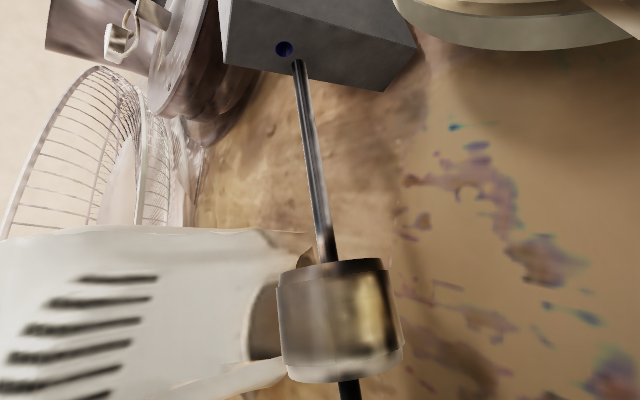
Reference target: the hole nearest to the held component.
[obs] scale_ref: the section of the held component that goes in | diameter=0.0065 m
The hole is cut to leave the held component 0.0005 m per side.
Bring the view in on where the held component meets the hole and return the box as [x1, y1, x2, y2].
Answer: [260, 20, 370, 130]
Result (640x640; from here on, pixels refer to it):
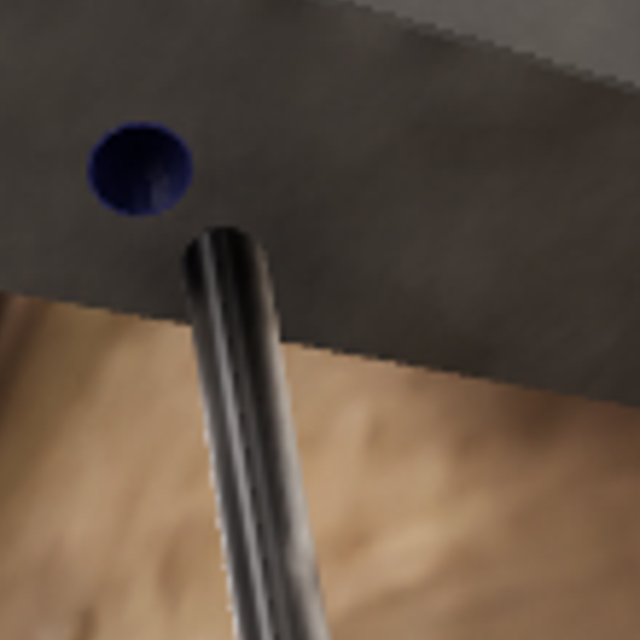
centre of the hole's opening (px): (140, 170)
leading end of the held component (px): (222, 253)
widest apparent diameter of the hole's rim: 99 px
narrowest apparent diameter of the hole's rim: 87 px
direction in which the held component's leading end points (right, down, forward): [-0.15, -0.93, 0.33]
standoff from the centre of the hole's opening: 5.4 mm
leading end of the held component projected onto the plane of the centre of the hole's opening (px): (210, 203)

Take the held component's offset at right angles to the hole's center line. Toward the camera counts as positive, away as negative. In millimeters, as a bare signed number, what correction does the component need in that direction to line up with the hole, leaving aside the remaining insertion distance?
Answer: 4.2

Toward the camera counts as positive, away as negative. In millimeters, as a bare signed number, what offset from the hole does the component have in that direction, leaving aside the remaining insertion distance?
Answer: -4.2

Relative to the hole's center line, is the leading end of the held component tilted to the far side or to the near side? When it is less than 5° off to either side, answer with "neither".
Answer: neither

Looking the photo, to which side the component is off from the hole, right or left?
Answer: Right

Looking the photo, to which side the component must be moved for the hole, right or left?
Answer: Left
